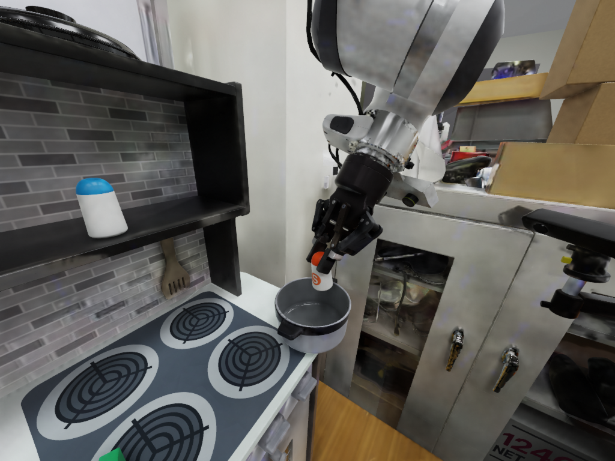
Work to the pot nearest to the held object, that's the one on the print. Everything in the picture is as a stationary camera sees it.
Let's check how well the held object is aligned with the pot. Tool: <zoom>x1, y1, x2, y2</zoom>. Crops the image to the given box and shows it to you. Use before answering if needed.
<zoom>230, 220, 400, 390</zoom>
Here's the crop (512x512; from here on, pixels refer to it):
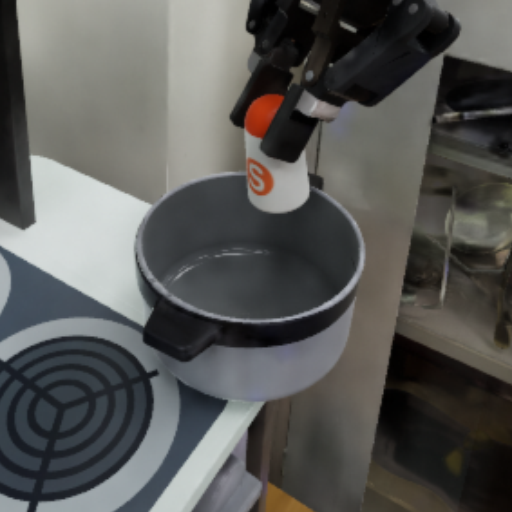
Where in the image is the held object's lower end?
(278, 195)
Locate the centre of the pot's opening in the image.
(250, 235)
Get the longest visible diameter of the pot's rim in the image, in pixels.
218 px
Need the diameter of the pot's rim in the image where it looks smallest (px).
144 px
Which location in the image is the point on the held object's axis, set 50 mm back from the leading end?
(272, 117)
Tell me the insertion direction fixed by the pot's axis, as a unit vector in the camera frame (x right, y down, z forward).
[-0.03, 0.93, 0.37]
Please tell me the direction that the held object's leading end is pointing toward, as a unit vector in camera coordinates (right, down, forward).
[0.10, 0.90, 0.42]
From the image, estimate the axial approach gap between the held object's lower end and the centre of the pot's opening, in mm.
23.6 mm
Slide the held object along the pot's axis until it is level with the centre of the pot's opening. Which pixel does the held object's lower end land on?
(276, 230)
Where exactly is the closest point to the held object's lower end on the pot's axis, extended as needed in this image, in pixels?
(252, 199)
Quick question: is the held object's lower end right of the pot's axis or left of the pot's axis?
right
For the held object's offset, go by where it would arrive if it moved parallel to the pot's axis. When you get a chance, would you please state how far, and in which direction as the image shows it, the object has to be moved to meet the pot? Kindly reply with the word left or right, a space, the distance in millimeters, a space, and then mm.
left 14.2 mm
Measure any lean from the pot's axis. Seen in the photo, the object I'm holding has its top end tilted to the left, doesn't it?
Yes
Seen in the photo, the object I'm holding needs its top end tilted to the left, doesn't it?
No
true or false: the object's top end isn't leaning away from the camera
true
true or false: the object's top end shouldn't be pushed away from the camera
false
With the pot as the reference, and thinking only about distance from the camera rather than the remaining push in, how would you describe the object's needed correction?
Closer to the camera
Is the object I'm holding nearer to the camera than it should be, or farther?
It's farther than it should be.
